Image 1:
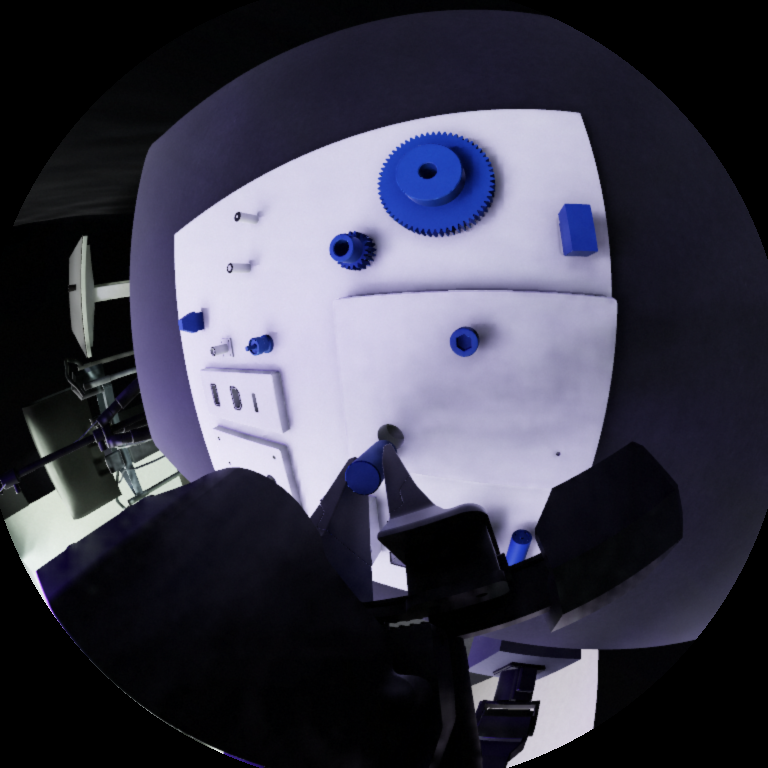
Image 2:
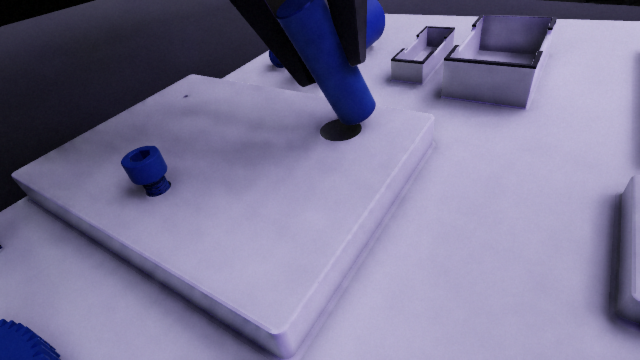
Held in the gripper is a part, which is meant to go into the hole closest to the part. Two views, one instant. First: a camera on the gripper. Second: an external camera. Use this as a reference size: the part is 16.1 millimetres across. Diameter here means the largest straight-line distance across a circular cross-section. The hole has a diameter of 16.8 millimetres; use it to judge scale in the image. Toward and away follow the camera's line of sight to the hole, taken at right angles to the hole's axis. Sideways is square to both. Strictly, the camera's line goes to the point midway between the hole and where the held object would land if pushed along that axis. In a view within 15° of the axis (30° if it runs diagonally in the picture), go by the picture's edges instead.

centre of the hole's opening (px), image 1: [390, 437]
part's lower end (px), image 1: [384, 452]
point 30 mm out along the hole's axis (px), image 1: [367, 463]
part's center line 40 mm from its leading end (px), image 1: [367, 472]
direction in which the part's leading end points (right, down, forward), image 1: [0.19, 0.01, 0.98]
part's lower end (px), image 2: [357, 111]
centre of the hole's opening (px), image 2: [340, 129]
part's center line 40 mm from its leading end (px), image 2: [310, 26]
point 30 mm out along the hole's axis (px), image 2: [332, 56]
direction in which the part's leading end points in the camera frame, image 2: [0.47, 0.59, 0.66]
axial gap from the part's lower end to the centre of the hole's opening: 0.37 cm
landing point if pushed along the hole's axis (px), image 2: [358, 119]
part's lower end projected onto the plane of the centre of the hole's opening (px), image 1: [386, 449]
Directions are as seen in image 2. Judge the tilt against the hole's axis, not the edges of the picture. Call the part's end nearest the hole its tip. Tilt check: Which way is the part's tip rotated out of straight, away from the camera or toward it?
The tip is rotated 9° away from the camera.
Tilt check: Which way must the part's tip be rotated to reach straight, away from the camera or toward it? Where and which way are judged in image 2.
The tip must be rotated 9° toward the camera.
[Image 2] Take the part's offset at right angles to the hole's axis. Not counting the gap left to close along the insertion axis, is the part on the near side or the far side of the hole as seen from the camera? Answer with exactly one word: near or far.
far
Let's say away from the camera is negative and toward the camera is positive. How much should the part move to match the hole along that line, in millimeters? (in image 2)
+6.2 mm
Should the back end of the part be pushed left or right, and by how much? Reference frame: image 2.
Right, 20°
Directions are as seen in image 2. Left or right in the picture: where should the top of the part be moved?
Right
